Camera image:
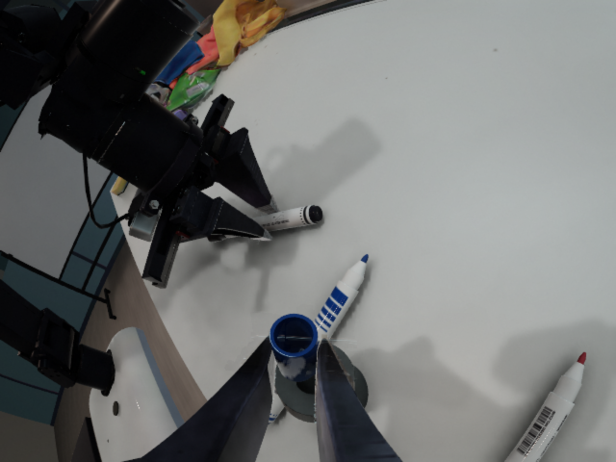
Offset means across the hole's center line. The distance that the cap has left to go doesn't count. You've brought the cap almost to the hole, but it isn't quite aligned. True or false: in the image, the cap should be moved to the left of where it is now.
False

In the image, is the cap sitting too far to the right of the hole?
No
